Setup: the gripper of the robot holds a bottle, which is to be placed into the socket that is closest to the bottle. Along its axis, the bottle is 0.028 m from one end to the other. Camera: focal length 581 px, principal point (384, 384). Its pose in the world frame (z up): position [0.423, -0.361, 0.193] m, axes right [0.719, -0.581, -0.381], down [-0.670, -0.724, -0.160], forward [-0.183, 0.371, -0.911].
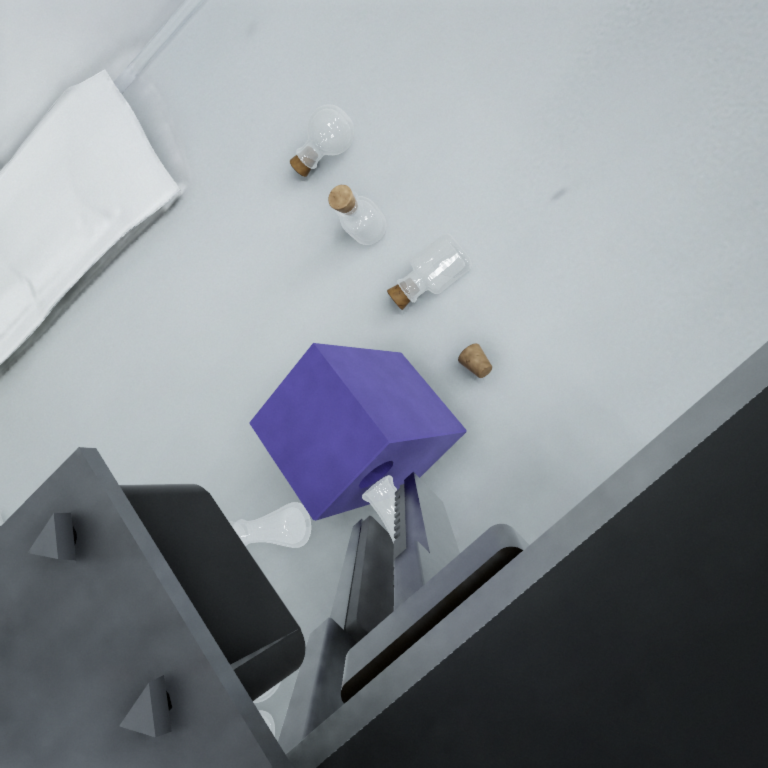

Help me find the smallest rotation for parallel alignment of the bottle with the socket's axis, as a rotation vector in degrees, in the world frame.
[-7, 0, 2]
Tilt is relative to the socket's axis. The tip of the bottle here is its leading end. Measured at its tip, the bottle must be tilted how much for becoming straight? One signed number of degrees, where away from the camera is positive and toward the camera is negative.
+7.0°
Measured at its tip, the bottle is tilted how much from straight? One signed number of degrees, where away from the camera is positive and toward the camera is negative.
-7.0°
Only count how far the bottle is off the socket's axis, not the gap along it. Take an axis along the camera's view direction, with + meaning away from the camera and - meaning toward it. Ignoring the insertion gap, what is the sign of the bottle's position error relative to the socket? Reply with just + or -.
+
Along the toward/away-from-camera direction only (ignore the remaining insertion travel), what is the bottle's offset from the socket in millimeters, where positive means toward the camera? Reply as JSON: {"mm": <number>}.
{"mm": -3.4}
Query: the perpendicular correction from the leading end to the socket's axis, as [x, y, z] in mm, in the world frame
[2.8, 0.0, 2.7]
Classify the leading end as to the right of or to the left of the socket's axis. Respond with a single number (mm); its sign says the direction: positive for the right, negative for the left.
-1.8
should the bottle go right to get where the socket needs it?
yes
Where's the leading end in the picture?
(375, 485)
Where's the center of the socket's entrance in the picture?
(376, 474)
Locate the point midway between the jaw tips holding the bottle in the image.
(397, 515)
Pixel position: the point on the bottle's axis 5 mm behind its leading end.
(385, 499)
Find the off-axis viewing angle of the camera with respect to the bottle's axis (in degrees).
82.5
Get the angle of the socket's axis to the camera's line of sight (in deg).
74.8
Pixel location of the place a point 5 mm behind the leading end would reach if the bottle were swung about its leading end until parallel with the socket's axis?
(385, 499)
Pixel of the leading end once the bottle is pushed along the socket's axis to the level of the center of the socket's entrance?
(372, 481)
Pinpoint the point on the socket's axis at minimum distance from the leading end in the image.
(378, 478)
